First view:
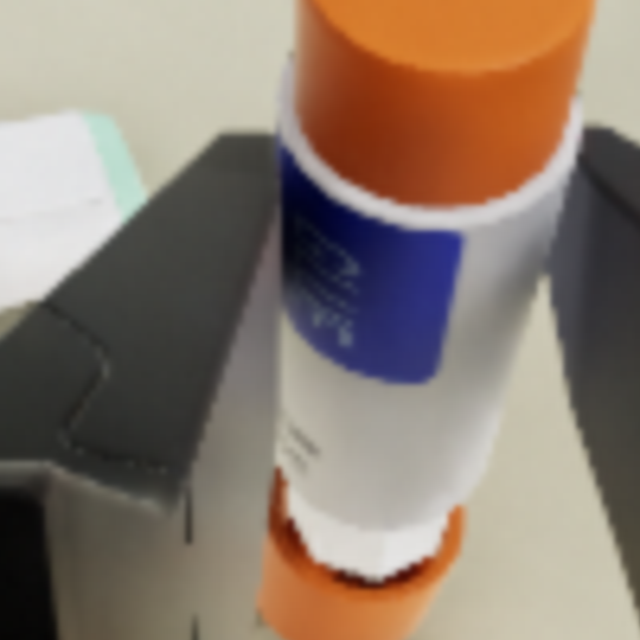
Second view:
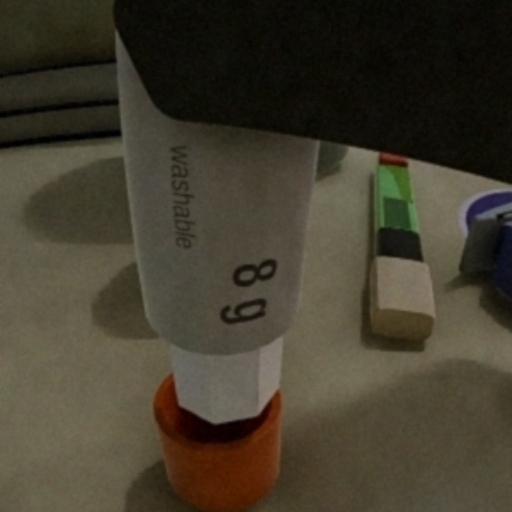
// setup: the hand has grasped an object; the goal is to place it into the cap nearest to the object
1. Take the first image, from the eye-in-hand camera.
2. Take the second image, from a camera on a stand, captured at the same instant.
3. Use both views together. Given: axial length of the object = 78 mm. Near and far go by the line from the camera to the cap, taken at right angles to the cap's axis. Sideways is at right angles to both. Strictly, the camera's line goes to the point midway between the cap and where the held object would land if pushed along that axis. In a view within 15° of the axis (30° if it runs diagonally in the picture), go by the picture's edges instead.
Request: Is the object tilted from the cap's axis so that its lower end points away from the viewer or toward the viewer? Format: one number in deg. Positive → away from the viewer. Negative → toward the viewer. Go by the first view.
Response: 4

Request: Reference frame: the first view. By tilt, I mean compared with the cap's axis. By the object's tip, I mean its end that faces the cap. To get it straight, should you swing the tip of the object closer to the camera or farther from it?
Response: closer

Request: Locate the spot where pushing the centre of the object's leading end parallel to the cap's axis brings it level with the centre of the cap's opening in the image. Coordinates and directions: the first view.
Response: [361, 526]

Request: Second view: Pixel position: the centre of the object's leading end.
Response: [225, 379]

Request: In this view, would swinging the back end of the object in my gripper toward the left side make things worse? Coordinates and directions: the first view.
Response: Yes

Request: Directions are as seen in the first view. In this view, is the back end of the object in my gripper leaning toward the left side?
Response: Yes

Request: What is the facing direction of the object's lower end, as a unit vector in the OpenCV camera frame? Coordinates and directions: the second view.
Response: [-0.13, 0.66, 0.74]

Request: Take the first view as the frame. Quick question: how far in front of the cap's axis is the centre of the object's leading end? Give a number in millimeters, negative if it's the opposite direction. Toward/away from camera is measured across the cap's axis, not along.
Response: 1.9

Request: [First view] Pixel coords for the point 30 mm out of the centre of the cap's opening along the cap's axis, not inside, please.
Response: [422, 367]

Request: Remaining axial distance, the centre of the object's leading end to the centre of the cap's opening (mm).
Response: 5.7 mm

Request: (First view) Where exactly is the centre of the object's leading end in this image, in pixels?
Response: [370, 503]

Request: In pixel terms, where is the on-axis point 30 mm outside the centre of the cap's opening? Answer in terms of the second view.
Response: [208, 235]

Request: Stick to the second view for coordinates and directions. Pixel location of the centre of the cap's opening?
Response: [217, 400]

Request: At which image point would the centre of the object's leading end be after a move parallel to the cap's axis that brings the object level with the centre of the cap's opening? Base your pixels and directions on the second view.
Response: [226, 404]

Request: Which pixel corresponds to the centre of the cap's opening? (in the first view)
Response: [366, 511]
